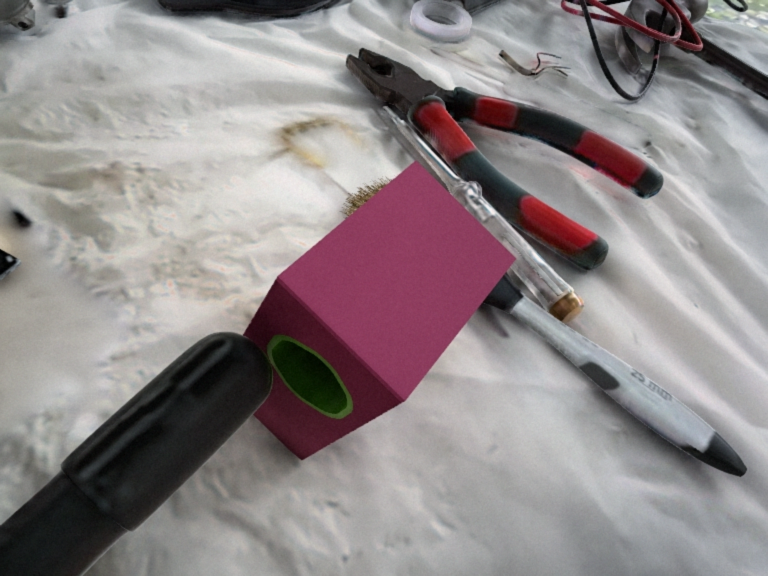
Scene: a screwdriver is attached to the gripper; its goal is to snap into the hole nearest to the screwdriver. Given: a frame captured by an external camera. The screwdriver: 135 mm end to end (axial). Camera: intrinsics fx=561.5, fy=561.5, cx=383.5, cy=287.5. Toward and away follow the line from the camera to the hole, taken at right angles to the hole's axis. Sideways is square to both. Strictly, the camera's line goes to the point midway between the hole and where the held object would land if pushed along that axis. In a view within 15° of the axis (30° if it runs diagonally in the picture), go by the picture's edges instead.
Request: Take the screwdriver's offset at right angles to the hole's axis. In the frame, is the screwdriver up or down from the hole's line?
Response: It's up from the line in the frame.
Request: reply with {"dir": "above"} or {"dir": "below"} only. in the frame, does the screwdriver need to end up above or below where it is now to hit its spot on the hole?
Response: {"dir": "below"}
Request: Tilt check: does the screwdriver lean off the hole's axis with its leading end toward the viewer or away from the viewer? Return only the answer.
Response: Toward
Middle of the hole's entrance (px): (308, 378)
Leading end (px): (255, 349)
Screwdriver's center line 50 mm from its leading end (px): (63, 535)
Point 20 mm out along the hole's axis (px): (247, 441)
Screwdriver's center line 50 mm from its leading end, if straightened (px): (55, 533)
